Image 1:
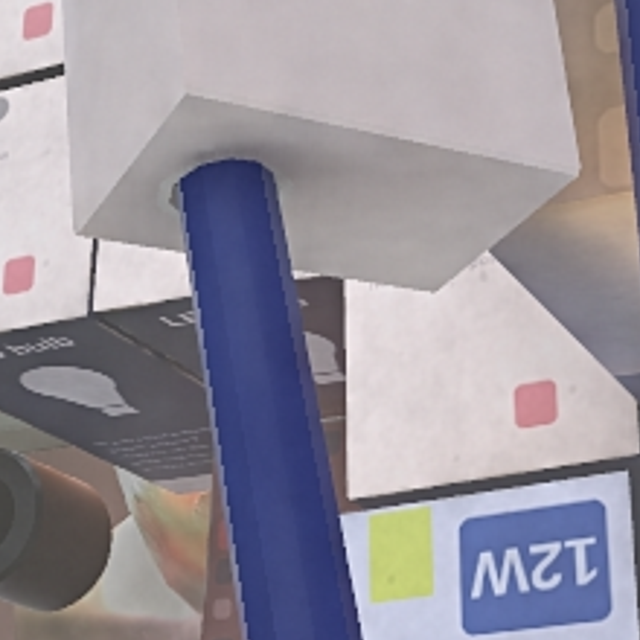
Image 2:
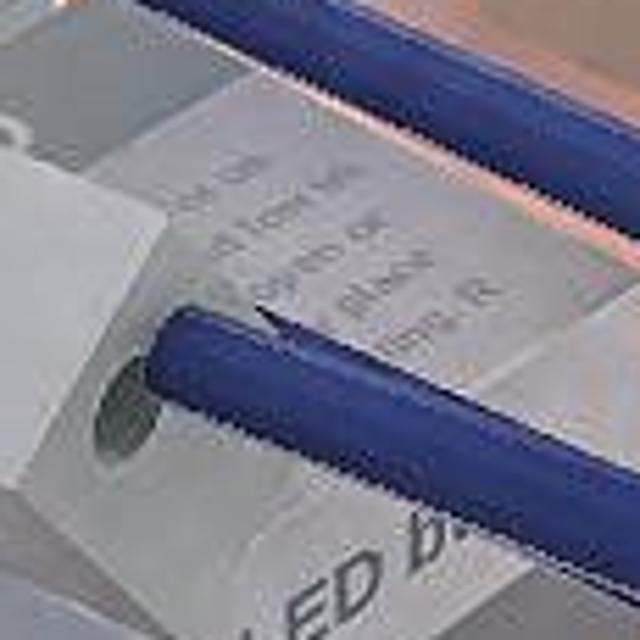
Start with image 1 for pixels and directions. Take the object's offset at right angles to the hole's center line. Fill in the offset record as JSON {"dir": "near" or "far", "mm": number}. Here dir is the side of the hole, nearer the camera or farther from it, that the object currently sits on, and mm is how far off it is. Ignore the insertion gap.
{"dir": "near", "mm": 5.5}

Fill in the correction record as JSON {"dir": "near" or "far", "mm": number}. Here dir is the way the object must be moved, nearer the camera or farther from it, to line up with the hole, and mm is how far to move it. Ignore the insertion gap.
{"dir": "far", "mm": 5.5}

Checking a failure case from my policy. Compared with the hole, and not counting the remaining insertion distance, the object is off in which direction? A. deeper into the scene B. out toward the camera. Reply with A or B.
B

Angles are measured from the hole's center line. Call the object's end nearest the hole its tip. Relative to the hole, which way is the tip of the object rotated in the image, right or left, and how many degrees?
Left, 4 degrees

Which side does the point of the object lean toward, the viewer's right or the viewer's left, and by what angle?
The viewer's left, 4°

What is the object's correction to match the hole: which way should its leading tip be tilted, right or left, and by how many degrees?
Right, 4 degrees
